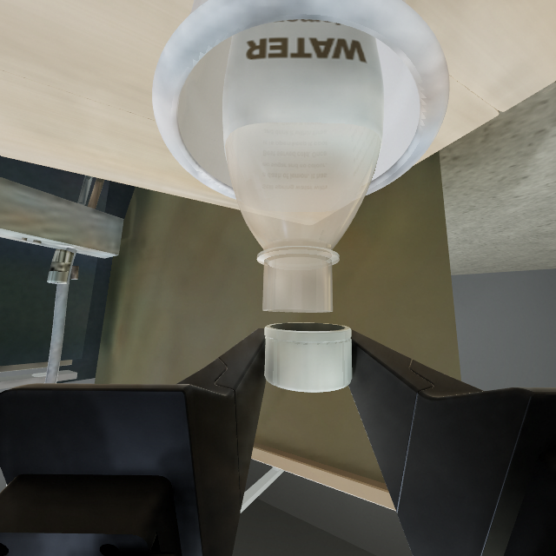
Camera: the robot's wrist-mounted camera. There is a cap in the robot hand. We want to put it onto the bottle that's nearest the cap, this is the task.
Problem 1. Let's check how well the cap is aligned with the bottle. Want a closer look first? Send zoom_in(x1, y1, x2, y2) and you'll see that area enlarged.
zoom_in(220, 250, 380, 410)
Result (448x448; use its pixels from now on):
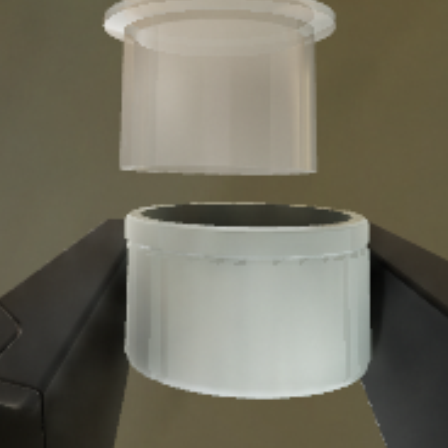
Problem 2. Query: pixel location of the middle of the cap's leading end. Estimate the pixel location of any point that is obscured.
(244, 213)
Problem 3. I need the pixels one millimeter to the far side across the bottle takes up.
0.4
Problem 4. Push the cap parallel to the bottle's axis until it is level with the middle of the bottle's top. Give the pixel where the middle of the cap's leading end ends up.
(244, 174)
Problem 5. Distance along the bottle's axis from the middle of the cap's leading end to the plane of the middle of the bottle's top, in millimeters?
5.3 mm
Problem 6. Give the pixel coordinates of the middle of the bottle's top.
(217, 170)
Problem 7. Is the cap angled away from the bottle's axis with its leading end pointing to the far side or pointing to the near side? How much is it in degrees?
near side, 6°
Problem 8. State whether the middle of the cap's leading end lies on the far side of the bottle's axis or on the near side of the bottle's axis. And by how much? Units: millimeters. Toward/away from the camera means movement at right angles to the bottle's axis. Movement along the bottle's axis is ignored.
Can't tell exactly from this view: probably between 2.0 mm to the near side and 23.0 mm to the far side. A closer look or another angle would help.
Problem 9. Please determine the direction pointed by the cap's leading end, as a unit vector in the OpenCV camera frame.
[0.01, -1.00, 0.08]
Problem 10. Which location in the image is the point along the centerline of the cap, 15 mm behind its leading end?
(244, 326)
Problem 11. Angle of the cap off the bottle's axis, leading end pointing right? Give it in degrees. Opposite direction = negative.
0
